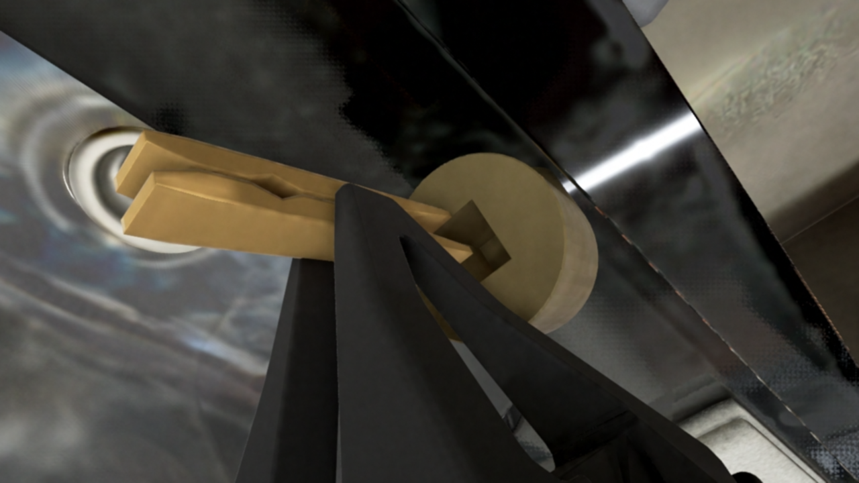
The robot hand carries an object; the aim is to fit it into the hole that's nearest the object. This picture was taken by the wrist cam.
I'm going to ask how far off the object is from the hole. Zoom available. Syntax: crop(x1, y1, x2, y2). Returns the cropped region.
crop(360, 140, 550, 330)
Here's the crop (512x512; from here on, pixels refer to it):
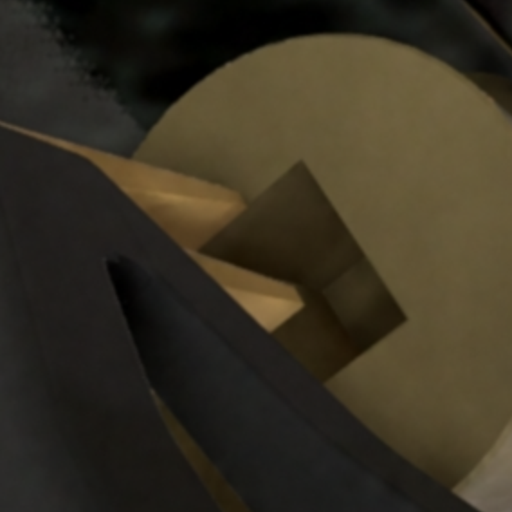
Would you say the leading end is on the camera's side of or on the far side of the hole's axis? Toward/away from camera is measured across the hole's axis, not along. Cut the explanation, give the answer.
far side
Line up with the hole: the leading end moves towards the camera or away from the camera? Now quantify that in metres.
0.0063 m towards
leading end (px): x=234, y=276
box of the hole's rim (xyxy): [190, 158, 408, 414]
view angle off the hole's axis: 29 deg
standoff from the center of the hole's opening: 0.0013 m
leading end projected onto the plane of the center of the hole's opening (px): x=240, y=277
